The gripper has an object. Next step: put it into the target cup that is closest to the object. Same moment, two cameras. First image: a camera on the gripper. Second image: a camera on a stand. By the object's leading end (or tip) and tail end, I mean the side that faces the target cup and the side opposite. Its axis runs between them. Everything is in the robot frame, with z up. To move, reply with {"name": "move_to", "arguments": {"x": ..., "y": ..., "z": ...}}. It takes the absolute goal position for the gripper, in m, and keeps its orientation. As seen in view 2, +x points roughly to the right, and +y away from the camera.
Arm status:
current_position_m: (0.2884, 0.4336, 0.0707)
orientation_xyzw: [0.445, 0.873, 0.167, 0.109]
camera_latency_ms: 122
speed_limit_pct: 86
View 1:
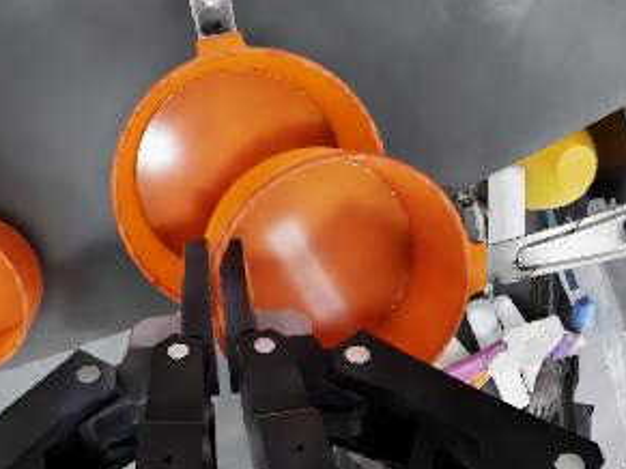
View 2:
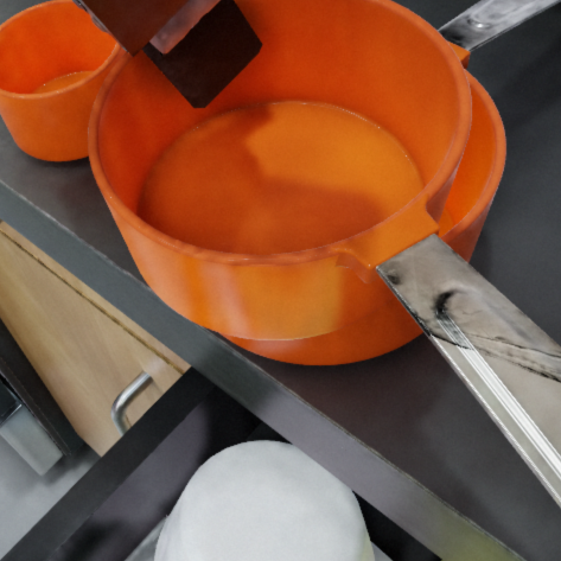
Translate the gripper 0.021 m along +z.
{"name": "move_to", "arguments": {"x": 0.2884, "y": 0.4336, "z": 0.0917}}

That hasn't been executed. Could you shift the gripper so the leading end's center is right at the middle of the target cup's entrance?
{"name": "move_to", "arguments": {"x": 0.2972, "y": 0.4607, "z": 0.0660}}

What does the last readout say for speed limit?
86%
